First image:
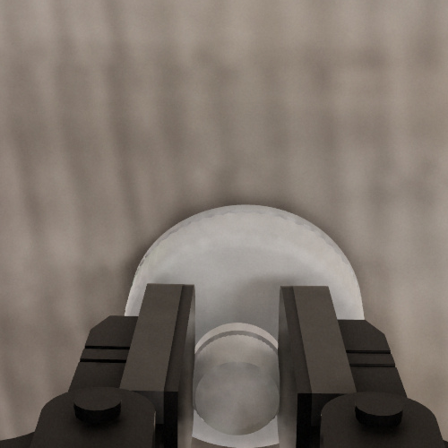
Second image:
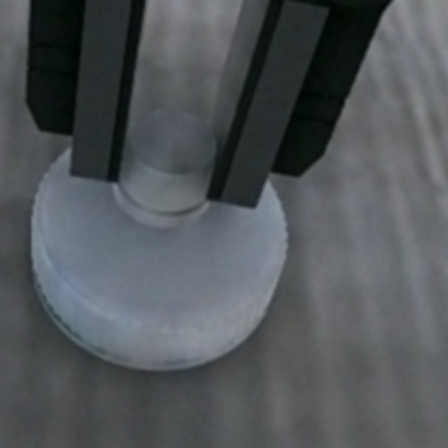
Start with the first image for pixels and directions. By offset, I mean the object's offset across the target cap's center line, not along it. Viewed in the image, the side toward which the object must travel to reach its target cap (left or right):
Right
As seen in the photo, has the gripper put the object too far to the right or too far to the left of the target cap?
It has put it too far to the left.
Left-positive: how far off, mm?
0.6 mm
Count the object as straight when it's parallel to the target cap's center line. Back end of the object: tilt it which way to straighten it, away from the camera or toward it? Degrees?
Away from the camera, 2°
